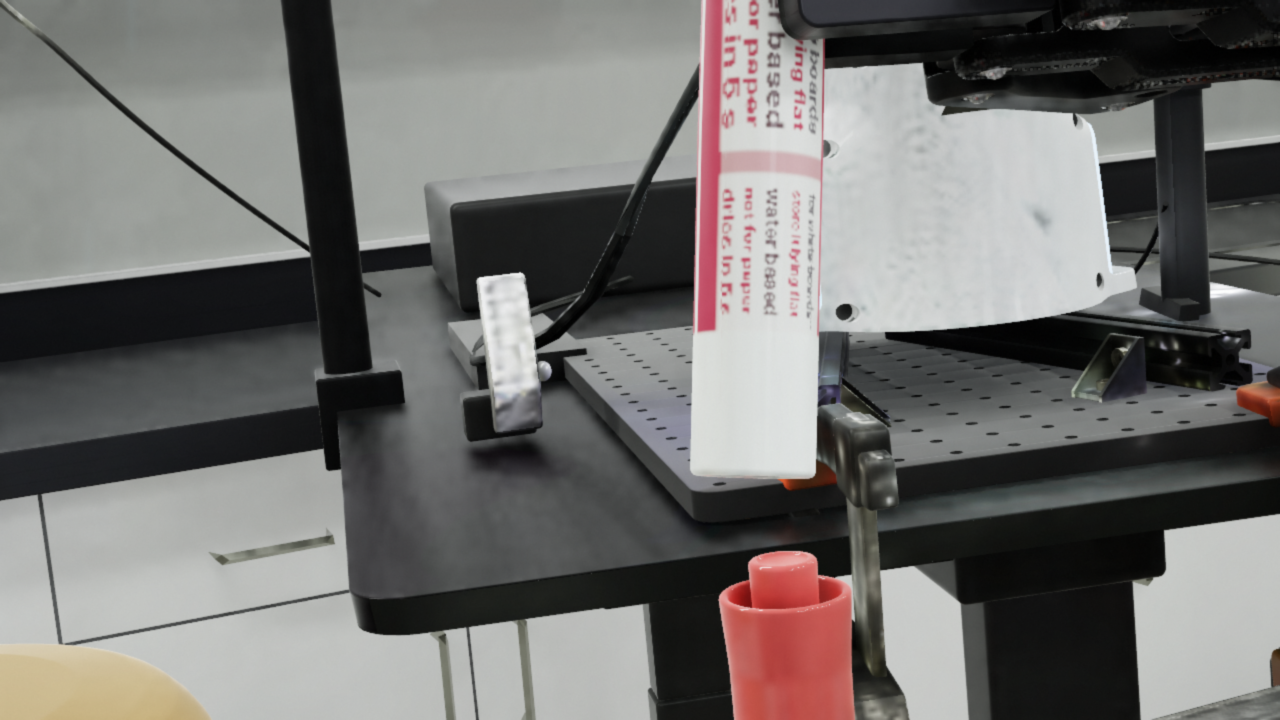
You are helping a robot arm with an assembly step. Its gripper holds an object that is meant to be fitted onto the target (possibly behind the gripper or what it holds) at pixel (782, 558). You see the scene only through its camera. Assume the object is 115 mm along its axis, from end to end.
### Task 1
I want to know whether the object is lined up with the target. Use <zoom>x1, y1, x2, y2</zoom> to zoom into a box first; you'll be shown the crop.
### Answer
<zoom>520, 200, 1040, 720</zoom>
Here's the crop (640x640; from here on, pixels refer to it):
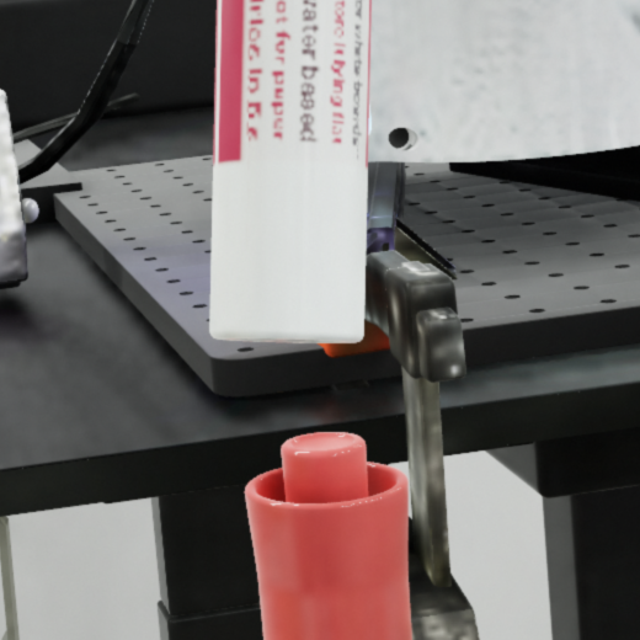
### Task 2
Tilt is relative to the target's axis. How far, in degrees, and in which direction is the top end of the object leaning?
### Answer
6° to the right
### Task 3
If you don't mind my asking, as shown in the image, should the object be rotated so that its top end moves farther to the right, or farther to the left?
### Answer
Its top end should move 6° farther to the left.
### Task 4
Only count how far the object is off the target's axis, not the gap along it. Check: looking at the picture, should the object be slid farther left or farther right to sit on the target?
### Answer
Farther right
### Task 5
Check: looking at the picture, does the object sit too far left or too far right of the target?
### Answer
Too far left
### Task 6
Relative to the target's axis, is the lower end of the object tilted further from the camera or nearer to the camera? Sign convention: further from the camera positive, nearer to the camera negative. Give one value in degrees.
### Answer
-14
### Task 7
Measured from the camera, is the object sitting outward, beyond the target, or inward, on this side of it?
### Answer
Inward
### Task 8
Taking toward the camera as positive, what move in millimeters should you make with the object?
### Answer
-7.8 mm
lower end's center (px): (286, 340)
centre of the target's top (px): (322, 441)
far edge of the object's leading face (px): (285, 342)
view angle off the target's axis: 75 degrees
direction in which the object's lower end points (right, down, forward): [-0.03, 1.00, -0.09]
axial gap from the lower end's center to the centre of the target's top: 13.7 mm
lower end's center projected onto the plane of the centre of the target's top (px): (295, 461)
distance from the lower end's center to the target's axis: 8.4 mm
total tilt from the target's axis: 15 degrees
